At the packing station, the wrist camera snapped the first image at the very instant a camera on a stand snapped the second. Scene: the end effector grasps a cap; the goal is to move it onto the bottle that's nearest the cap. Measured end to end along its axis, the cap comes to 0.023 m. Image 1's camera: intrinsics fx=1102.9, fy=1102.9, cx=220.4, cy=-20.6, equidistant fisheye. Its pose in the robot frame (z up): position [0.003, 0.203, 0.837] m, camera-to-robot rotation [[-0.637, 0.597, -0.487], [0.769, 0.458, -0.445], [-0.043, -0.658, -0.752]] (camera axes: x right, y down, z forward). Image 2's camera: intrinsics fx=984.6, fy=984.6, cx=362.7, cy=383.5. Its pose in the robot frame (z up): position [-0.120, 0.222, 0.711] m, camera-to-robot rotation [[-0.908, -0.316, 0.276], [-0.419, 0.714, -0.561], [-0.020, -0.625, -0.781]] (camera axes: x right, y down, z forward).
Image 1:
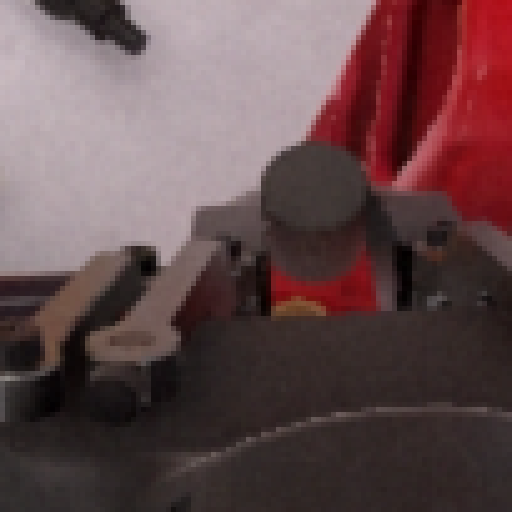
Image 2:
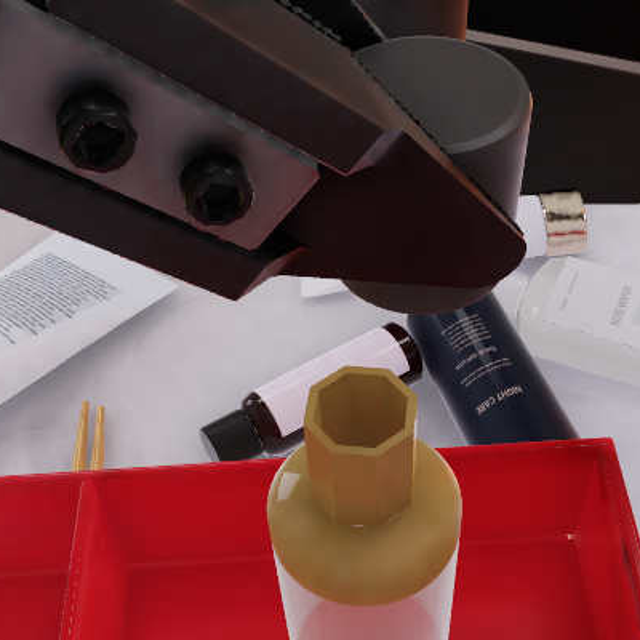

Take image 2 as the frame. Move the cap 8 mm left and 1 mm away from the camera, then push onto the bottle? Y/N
Yes. It's already straight, so go ahead.
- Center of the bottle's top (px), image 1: (297, 331)
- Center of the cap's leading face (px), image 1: (314, 240)
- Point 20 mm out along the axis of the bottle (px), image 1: (299, 296)
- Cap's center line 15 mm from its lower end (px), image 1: (315, 205)
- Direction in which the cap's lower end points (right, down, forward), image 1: [0.06, 0.67, 0.74]
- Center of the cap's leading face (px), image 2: (418, 253)
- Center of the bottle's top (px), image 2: (360, 408)
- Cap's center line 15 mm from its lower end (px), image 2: (423, 152)
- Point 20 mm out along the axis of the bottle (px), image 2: (356, 317)
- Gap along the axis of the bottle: 33 mm
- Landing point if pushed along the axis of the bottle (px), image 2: (413, 415)
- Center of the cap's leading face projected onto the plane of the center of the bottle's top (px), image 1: (310, 303)

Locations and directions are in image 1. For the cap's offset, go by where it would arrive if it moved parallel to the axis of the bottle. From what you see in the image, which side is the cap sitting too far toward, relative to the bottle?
The right

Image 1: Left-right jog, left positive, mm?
3 mm
